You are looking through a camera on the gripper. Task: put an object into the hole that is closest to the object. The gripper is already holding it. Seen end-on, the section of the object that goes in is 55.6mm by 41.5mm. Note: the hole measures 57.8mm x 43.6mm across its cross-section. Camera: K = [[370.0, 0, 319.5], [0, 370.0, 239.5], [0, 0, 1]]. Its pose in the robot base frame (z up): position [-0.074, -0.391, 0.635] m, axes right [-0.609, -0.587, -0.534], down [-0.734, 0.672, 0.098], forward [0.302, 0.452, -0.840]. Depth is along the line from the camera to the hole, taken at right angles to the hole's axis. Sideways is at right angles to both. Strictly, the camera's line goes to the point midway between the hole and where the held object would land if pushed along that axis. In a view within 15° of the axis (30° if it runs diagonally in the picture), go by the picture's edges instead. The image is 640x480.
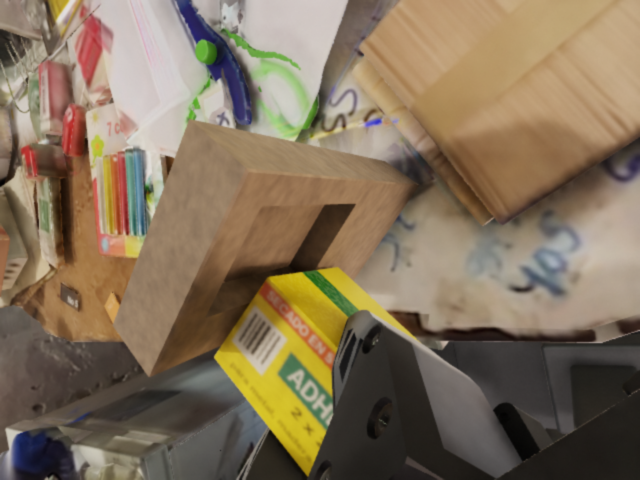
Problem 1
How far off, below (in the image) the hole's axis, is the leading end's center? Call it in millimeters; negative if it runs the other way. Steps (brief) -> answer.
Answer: Leading end at [281, 305], hole at [289, 254]
Gap along the axis ≈ 1.0 mm
Pushed straight in, it lands at [279, 304]
Its miss has a component of 42.1 px down in the image
Scale that way ≈ 2.55 px/mm
Offset = 42.1 / 2.55 = 16.5 mm
=> 16.5
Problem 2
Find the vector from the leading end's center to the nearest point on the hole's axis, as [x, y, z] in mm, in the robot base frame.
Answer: [5.1, -30.2, 15.7]
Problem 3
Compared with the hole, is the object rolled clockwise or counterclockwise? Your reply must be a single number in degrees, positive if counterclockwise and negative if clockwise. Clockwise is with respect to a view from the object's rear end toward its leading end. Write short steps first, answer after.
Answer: Across its leading end, its midline runs from [258, 340] to [306, 268]
Matched to the hole, that would run from [261, 338] to [302, 269]
So it's rolled about 7° clockwise
=> -7
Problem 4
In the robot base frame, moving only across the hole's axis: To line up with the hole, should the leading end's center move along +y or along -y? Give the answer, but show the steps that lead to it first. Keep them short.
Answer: Move down in the image ≈ -16.5 mm, along [-0.14, 0.81, 0.56]
Move farther from the camera ≈ -30.2 mm, along [-0.09, 0.56, -0.83]
y: -16.5 × 0.81 + -30.2 × 0.56 = -30.3 mm
=> -y
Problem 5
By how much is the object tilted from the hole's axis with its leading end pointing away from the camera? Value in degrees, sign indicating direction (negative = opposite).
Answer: 1
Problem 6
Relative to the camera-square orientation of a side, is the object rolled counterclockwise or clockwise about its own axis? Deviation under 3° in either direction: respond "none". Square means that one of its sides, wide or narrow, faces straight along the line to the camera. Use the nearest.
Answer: counterclockwise
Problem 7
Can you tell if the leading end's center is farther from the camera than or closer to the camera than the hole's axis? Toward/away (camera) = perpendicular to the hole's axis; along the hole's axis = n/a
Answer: farther
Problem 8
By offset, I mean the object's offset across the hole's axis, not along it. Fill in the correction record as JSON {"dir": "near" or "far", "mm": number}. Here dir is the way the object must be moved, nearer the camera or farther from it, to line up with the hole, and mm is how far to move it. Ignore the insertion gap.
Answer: {"dir": "near", "mm": 30.2}
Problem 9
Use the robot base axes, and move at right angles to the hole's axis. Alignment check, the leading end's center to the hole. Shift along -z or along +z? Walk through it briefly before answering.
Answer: Move down in the image ≈ -16.5 mm, along [-0.14, 0.81, 0.56]
Move farther from the camera ≈ -30.2 mm, along [-0.09, 0.56, -0.83]
z: -16.5 × 0.56 + -30.2 × -0.83 = 15.8 mm
=> +z
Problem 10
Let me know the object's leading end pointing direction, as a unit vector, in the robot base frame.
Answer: [0.98, 0.18, -0.01]
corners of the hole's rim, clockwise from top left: [261, 206], [356, 203], [306, 283], [204, 318]
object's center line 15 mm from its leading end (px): [305, 330]
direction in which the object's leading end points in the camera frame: [-0.70, -0.60, 0.38]
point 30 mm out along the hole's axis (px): [349, 310]
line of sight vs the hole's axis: 66°
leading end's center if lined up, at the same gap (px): [291, 256]
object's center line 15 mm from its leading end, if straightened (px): [305, 330]
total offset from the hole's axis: 34.4 mm
